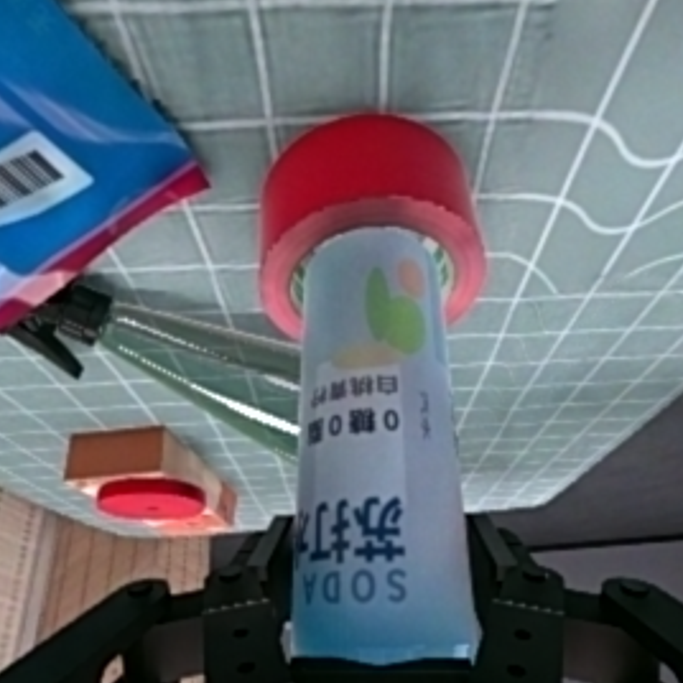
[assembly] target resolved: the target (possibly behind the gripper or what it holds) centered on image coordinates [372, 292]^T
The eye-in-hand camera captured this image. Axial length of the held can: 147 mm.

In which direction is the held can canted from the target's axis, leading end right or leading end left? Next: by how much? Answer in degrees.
right, 4°

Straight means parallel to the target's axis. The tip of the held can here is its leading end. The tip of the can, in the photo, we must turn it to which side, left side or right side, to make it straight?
left

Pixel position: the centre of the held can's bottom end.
[371, 268]

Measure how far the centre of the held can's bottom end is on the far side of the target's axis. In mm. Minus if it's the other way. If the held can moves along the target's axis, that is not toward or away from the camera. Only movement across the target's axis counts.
-28.6

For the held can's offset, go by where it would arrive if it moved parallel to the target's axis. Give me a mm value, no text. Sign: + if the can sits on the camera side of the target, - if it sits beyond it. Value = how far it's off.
28.6

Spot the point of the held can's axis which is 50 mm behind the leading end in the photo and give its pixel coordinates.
[374, 382]

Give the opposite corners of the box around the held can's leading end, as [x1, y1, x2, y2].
[314, 224, 428, 304]

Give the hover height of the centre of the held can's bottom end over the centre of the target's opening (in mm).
12.5 mm

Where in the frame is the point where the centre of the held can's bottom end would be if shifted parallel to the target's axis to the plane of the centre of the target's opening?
[368, 244]

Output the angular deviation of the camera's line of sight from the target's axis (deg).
50°

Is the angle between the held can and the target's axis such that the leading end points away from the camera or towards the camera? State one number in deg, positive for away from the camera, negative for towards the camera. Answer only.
-1

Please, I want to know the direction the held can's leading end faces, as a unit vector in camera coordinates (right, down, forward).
[-0.01, -0.92, 0.38]
